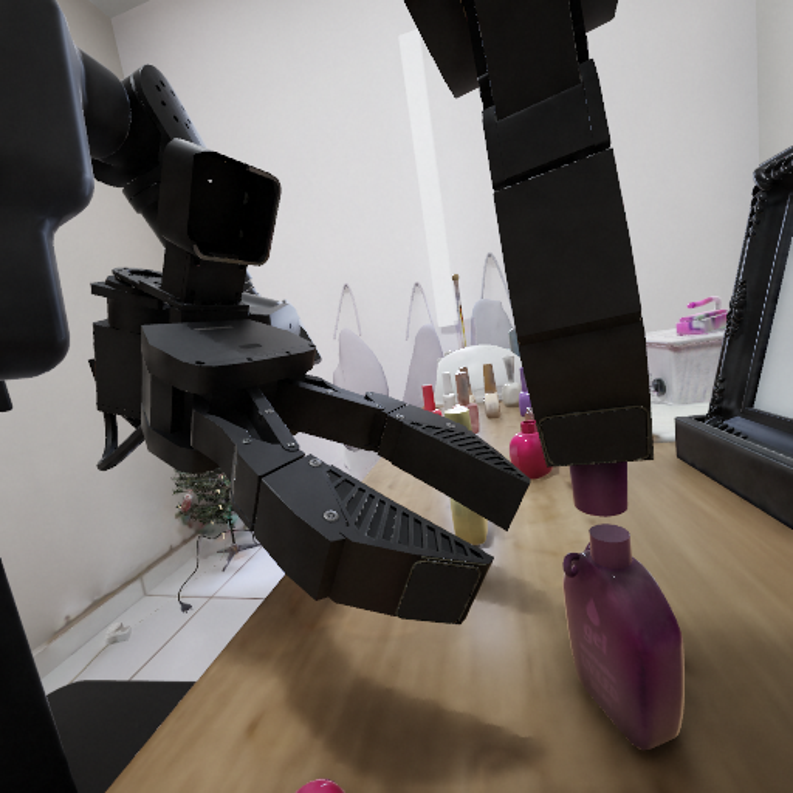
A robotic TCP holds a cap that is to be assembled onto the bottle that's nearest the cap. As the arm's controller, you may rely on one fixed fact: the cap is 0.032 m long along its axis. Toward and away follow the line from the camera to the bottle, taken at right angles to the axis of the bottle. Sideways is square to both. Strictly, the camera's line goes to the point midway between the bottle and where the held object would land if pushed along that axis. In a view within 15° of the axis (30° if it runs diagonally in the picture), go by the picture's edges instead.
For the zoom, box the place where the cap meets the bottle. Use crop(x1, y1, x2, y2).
crop(510, 430, 670, 590)
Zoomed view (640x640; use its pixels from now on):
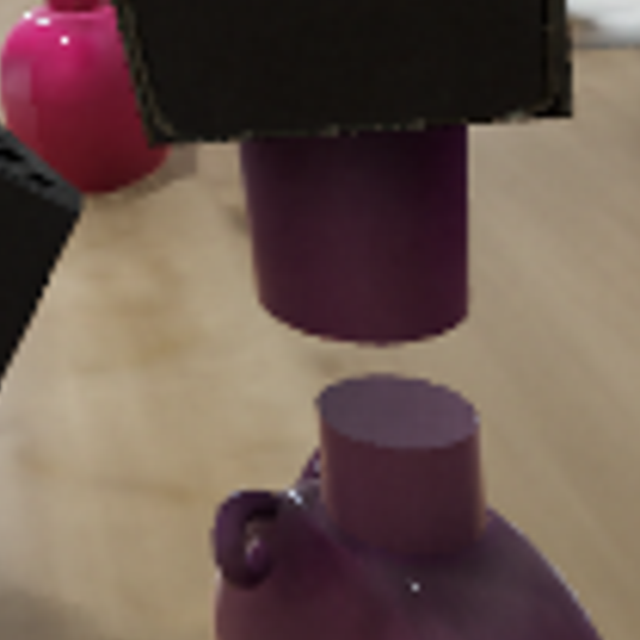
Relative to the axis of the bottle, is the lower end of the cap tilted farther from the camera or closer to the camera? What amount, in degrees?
Closer, 1.1 degrees
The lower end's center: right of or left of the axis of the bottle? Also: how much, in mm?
Left, 1.9 mm
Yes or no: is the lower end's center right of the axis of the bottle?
No
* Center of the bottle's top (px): (395, 410)
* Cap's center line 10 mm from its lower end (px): (351, 184)
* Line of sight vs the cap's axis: 65.7 degrees
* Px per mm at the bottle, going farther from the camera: 6.4
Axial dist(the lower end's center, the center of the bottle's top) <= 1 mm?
No
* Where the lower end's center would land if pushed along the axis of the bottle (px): (368, 406)
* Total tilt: 1.3 degrees
